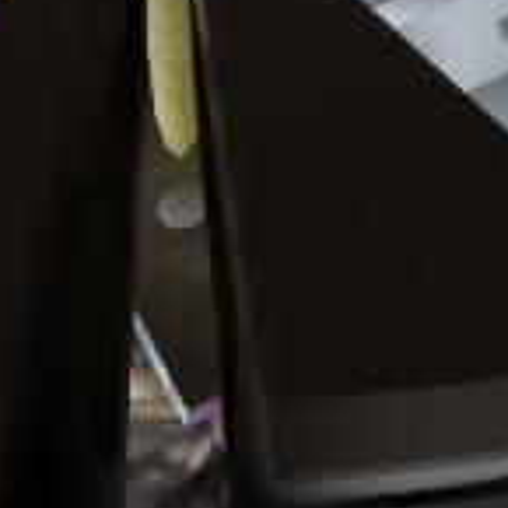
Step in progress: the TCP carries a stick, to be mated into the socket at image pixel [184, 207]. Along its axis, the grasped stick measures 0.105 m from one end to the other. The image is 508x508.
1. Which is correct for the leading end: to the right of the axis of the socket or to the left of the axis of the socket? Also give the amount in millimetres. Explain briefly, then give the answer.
Leading end at [180, 152], socket at [184, 207]
Gap along the axis ≈ 1.3 mm
Pushed straight in, it lands at [180, 154]
Its miss has a component of 2.6 px to the left
Scale that way ≈ 7.55 px/mm
Offset = 2.6 / 7.55 = 0.3 mm
Answer: 0.3 mm left
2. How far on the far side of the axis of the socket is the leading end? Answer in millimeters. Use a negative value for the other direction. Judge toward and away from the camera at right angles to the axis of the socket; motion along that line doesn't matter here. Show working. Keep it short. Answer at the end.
Leading end at [180, 152], socket at [184, 207]
Gap along the axis ≈ 1.3 mm
Pushed straight in, it lands at [180, 154]
Its miss has a component of 52.2 px further from the camera
Scale that way ≈ 6.96 px/mm
Offset = 52.2 / 6.96 = 7.5 mm
Answer: +7.5
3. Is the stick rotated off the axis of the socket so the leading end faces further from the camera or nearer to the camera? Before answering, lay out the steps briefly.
If it were straight, the stick would be seen about 17° from end-on
It's seen about 32° from end-on
Its rear end leans 32 - 17 = 15° further from the camera, so its leading end points nearer to the camera
Answer: nearer
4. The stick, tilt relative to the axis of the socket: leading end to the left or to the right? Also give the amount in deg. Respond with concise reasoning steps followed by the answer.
Leading end at [180, 152]
30 mm back along its center line: [172, 14]
If it were straight, that would be at [179, 75]
The difference has a component of 7.5 px to the left
At about 8.96 px/mm, that's 7.5 / 8.96 = 0.8 mm
Its rear end leans asin(0.8 / 30) = 2° that way, so its leading end points to the right
Answer: 2° right
